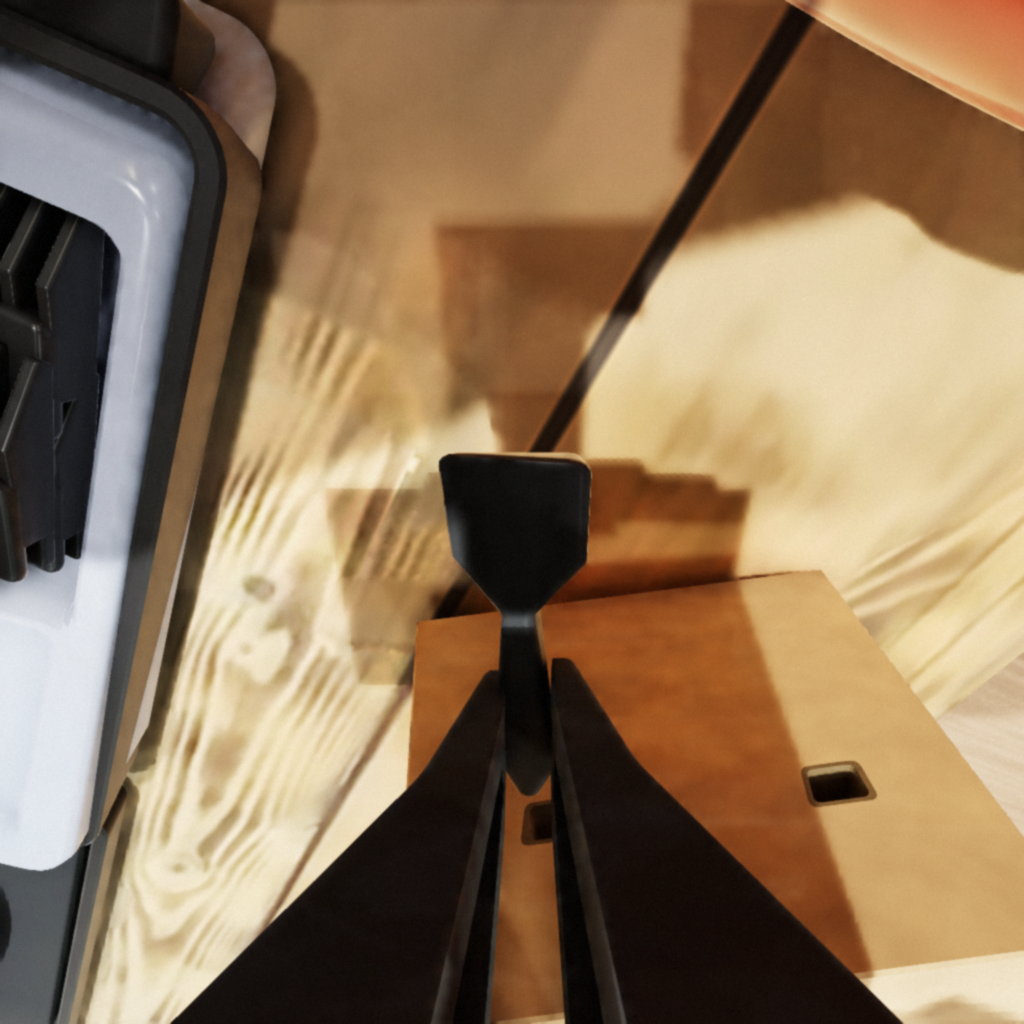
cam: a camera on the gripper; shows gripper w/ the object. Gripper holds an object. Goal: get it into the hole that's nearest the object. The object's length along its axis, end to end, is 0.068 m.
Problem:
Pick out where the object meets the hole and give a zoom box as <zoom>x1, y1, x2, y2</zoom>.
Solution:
<zoom>340, 650, 700, 1010</zoom>
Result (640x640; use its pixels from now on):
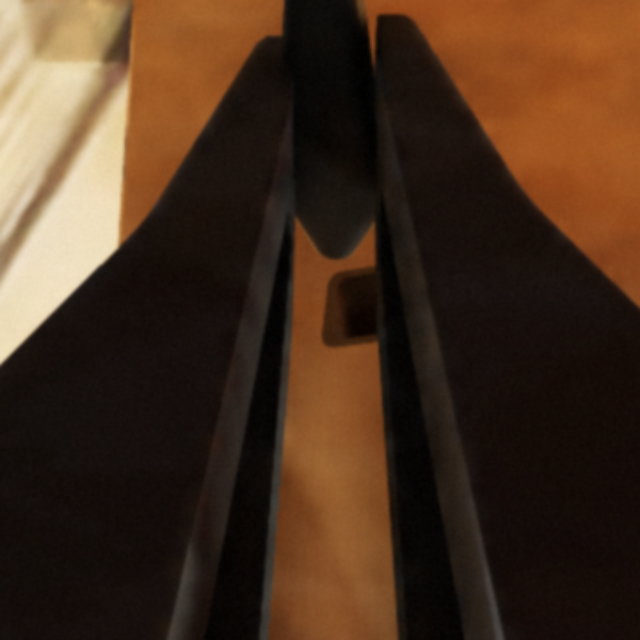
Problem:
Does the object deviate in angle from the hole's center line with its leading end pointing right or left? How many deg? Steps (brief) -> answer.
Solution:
Leading end at (340, 244)
30 mm back along its center line: (330, 26)
If it were straight, that would be at (310, 25)
The difference has a component of 20.0 px right
At about 11.69 px/mm, that's 20.0 / 11.69 = 1.7 mm
Its rear end leans asin(1.7 / 30) = 3° that way, so its leading end points left
So: Left, 3 degrees
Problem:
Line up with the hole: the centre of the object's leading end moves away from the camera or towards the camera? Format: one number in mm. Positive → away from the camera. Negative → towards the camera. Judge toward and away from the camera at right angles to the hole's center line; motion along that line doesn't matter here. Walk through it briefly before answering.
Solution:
Leading end at (340, 244), hole at (379, 302)
Gap along the axis ≈ 16.2 mm
Pushed straight in, it lands at (353, 339)
Its miss has a component of 33.2 px towards the camera
Scale that way ≈ 8.67 px/mm
Offset = 33.2 / 8.67 = 3.8 mm
So: 3.8
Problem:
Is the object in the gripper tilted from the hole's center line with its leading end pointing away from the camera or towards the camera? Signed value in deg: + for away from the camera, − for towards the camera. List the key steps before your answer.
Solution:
If it were straight, the object would be seen about 36° from end-on
It's seen about 35° from end-on
Its rear end leans 36 - 35 = 1° towards the camera, so its leading end points away from the camera
So: 1
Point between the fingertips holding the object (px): (335, 75)
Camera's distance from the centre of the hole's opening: 14.5 cm
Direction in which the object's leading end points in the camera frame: [0.05, 0.84, 0.54]
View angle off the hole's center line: 33 degrees
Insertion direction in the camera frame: [0.10, 0.84, 0.54]
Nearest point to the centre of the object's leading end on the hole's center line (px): (368, 207)
